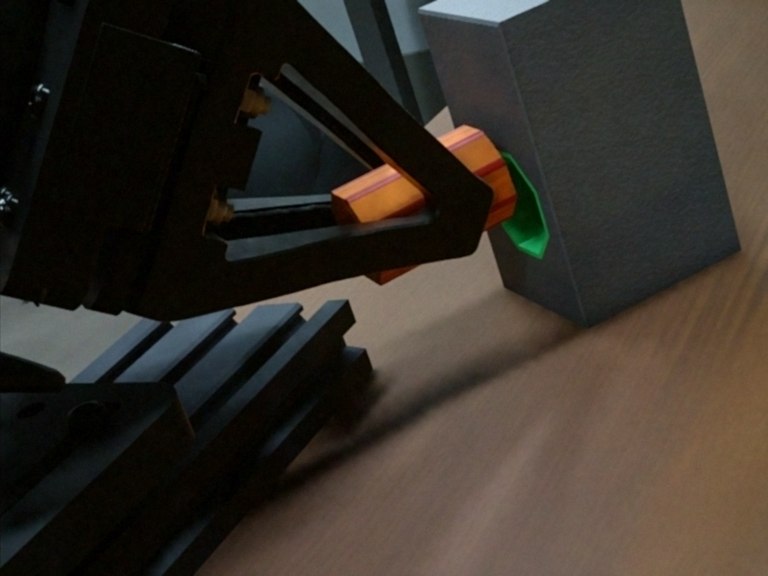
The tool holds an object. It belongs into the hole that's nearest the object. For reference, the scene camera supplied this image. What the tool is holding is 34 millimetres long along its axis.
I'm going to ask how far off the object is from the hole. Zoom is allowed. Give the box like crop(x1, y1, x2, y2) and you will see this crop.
crop(330, 20, 630, 320)
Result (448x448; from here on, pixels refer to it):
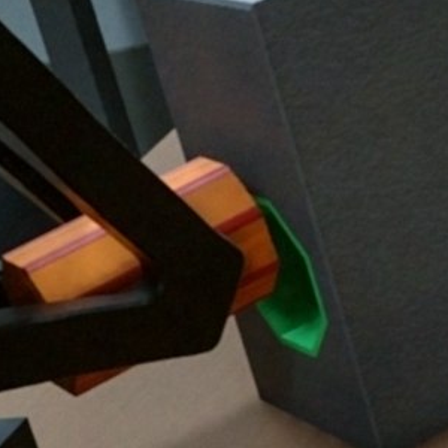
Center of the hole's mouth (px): [275, 273]
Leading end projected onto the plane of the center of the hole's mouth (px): [265, 212]
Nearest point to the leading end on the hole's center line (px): [247, 286]
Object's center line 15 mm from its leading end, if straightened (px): [150, 266]
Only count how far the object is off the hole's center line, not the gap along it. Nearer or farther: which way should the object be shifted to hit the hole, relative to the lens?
Farther
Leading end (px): [237, 225]
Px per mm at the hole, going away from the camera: 2.5
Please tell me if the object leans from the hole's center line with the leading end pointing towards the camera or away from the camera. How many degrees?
1° towards
